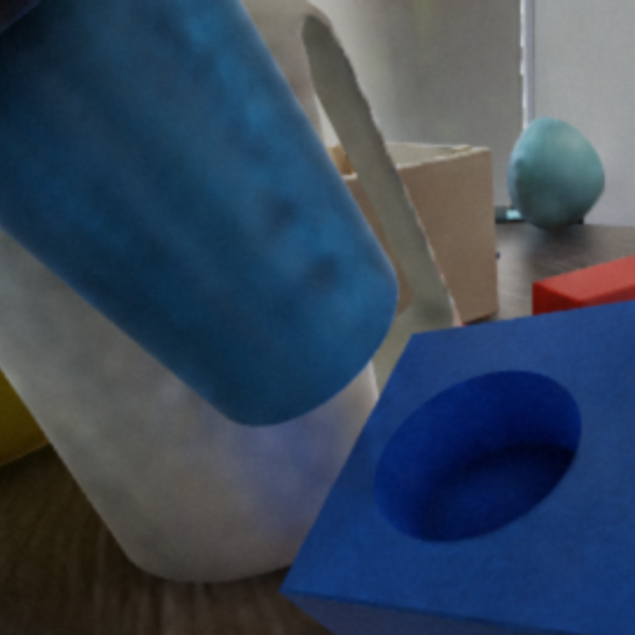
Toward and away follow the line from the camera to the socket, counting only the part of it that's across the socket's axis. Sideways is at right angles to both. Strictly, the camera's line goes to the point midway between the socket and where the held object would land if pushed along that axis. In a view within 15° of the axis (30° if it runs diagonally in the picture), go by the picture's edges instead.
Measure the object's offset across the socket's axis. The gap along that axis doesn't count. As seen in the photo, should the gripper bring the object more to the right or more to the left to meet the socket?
It should bring it more to the right.

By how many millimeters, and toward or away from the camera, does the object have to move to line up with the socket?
11.4 mm toward the camera.

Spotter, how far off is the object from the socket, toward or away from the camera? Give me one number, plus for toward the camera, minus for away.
-11.4 mm

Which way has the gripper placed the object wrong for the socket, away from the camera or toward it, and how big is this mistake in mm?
Away from the camera, 11.4 mm.

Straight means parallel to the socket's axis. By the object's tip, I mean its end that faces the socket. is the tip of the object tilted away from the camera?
yes
